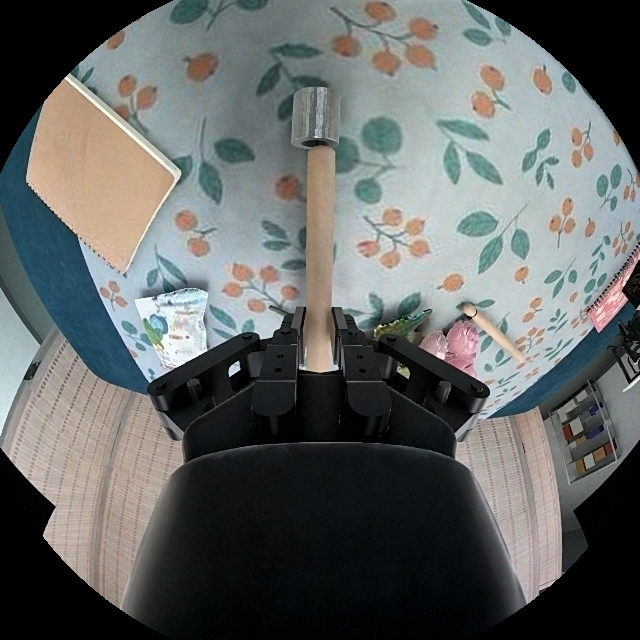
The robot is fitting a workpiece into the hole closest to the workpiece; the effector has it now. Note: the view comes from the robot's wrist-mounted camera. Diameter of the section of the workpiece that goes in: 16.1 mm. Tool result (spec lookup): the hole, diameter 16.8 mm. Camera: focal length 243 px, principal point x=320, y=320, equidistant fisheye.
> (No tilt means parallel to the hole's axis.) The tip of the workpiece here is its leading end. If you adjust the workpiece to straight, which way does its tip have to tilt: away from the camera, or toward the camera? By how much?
Toward the camera, 4 degrees
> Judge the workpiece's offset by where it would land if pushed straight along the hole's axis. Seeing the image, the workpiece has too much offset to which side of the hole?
The right
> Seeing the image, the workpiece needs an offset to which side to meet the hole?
The left
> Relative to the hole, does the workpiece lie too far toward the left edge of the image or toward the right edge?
It lies too far toward the right edge.
